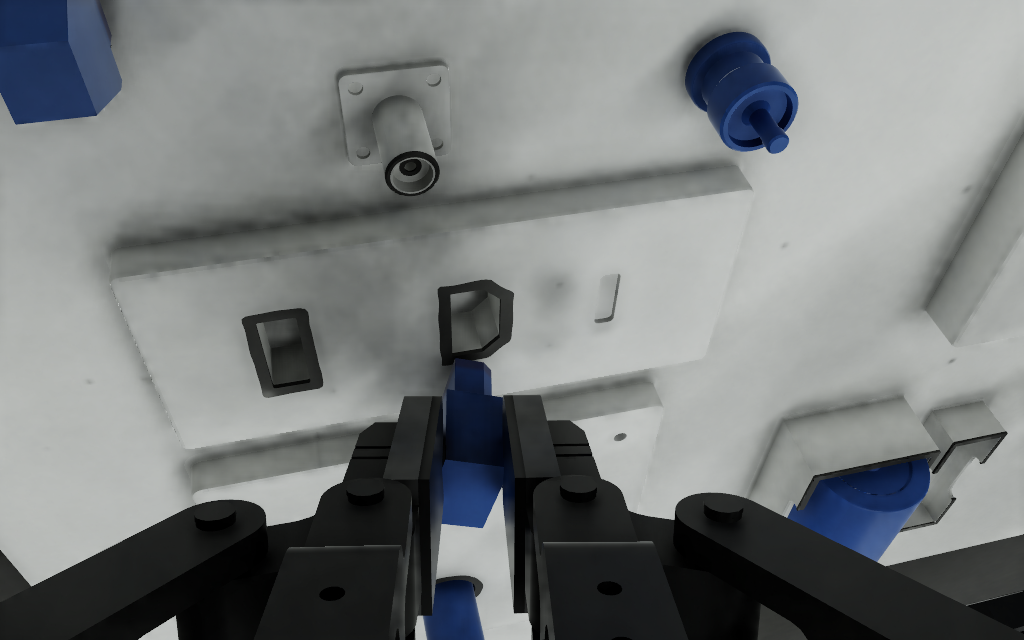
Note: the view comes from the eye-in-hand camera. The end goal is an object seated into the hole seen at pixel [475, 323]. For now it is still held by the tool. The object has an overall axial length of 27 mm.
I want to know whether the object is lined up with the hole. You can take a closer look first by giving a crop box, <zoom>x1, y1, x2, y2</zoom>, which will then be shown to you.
<zoom>360, 220, 650, 510</zoom>
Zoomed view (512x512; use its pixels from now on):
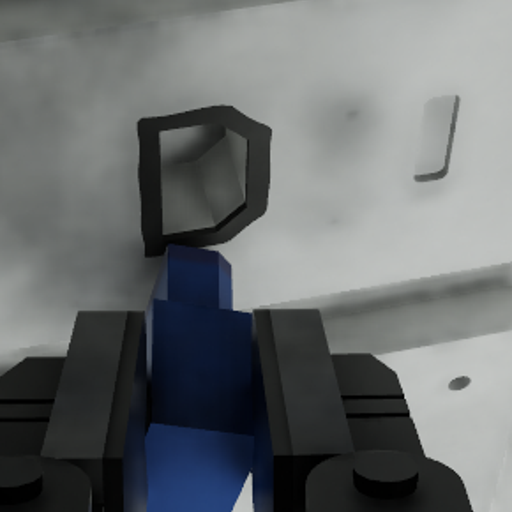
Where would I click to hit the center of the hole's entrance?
(204, 182)
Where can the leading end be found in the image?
(185, 294)
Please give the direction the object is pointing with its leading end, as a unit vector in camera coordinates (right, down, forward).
[-0.04, -0.71, 0.70]
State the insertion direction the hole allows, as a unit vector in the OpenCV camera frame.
[-0.24, -0.72, 0.65]
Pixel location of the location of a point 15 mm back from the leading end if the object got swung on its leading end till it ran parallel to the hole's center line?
(212, 398)
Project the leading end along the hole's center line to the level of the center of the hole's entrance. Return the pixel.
(179, 272)
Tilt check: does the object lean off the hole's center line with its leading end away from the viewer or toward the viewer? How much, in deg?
4 deg away
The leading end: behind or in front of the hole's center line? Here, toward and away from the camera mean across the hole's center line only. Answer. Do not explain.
behind
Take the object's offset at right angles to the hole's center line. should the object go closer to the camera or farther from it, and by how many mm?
closer to the camera, 14.7 mm
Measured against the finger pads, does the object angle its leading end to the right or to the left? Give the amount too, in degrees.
0 deg
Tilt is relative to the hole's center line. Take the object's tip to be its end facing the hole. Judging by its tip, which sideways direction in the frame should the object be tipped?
Left
